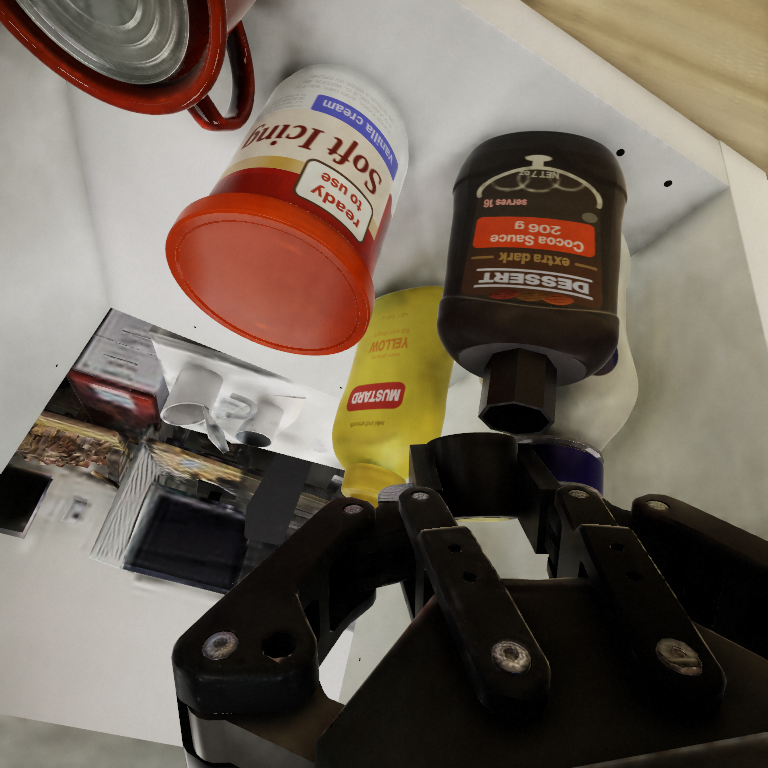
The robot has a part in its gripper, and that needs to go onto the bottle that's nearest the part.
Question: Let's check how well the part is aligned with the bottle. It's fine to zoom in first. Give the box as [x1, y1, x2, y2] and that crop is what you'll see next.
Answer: [370, 310, 590, 530]
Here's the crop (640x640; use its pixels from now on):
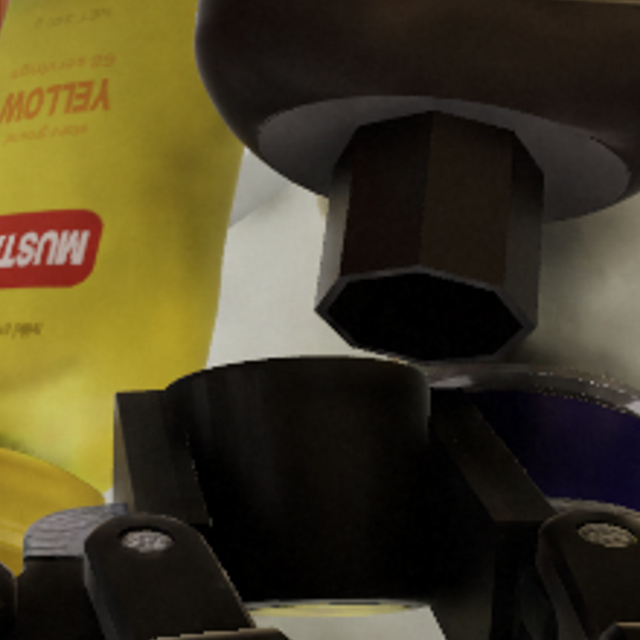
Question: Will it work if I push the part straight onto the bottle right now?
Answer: No. Swing the part's rear end 11.8° to the left and 11.4° toward the viewer, pivoting on its leading end. Move the part 14.4 mm to the right and 1.2 mm toward the viewer. Then push it straight on.
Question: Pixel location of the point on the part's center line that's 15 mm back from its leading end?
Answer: [303, 511]
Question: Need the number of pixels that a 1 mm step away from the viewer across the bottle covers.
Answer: 3.8
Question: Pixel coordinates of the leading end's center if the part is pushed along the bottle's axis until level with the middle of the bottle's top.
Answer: [304, 308]
